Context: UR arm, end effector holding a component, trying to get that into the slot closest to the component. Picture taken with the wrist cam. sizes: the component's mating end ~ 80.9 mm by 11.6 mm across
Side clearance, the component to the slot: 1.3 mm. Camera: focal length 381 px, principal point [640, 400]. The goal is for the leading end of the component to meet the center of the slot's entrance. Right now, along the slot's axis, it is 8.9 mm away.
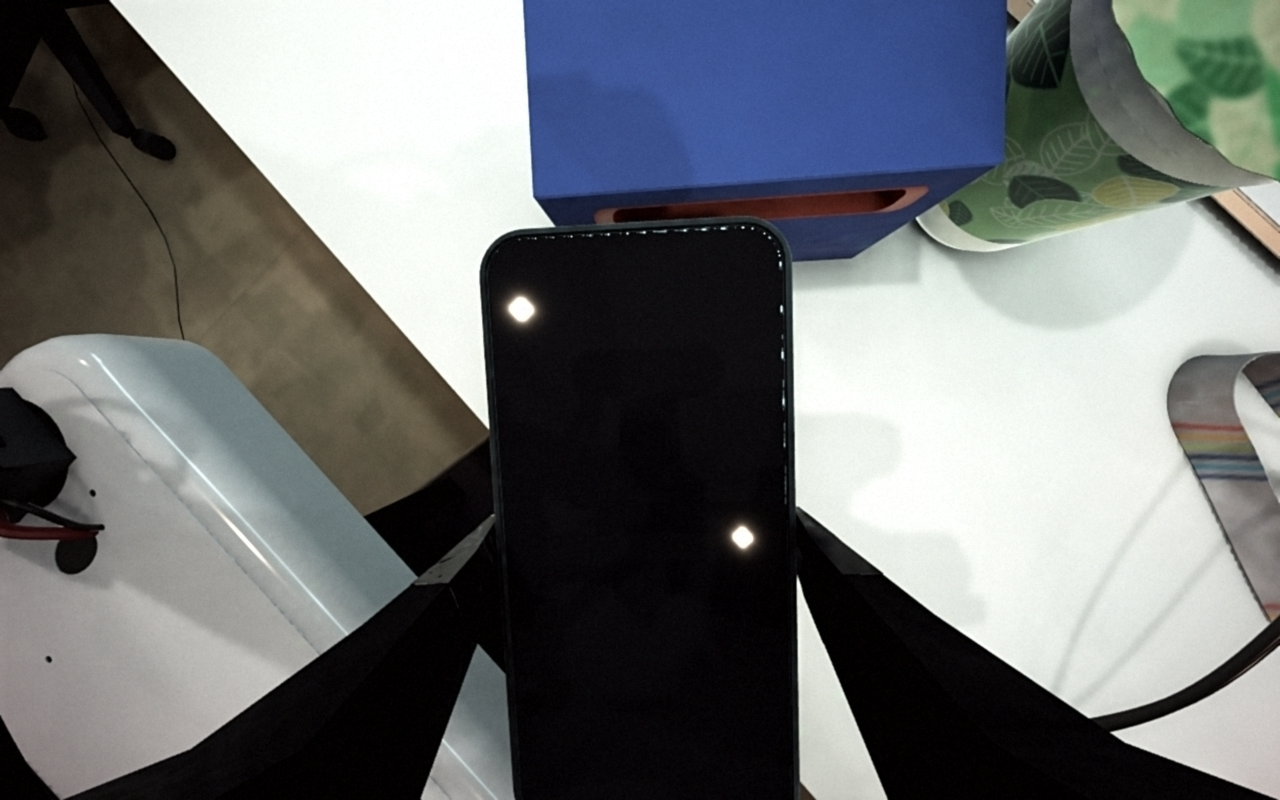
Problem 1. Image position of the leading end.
[631, 226]

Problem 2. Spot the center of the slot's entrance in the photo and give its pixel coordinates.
[751, 210]

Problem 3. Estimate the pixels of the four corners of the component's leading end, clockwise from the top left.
[498, 226], [765, 210], [755, 225], [512, 239]

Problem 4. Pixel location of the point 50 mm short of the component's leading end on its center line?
[639, 416]

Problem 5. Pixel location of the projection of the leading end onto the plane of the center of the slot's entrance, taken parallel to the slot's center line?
[630, 190]

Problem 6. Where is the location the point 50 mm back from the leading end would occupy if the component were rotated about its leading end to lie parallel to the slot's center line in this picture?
[638, 416]

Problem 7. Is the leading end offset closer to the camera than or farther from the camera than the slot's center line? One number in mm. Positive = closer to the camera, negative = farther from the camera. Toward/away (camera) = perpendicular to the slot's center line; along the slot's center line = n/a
20.2

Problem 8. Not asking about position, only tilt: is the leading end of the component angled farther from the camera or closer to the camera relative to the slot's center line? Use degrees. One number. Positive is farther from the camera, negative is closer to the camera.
0

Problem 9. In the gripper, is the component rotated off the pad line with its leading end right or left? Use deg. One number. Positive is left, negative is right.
0

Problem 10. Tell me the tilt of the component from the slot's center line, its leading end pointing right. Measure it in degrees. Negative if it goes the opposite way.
0

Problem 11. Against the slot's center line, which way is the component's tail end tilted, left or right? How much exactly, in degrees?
0 degrees

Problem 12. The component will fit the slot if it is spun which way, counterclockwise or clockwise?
counterclockwise

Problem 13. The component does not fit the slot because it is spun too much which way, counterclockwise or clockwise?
clockwise
